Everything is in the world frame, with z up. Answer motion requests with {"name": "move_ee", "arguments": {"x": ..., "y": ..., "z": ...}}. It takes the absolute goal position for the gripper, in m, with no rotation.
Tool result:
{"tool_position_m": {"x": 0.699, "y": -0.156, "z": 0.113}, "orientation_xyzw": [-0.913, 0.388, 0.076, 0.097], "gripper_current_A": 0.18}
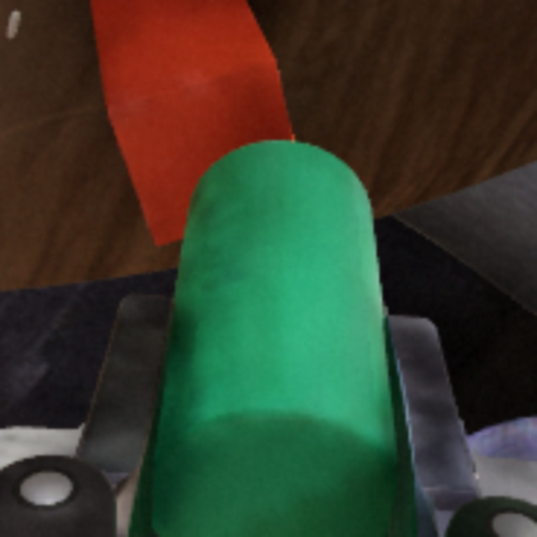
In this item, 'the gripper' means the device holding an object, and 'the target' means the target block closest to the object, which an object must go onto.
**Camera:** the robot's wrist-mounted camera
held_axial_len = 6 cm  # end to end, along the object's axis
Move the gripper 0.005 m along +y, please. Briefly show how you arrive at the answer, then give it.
Now at {"x": 0.699, "y": -0.156, "z": 0.113}
Move by {"x": 0.000, "y": 0.005, "z": 0.000}
x: 0.699 + 0.000 = 0.699
y: -0.156 + 0.005 = -0.151
z: 0.113 + 0.000 = 0.113
So: {"name": "move_ee", "arguments": {"x": 0.699, "y": -0.151, "z": 0.113}}

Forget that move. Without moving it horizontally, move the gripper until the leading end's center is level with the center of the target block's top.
{"name": "move_ee", "arguments": {"x": 0.699, "y": -0.156, "z": 0.094}}
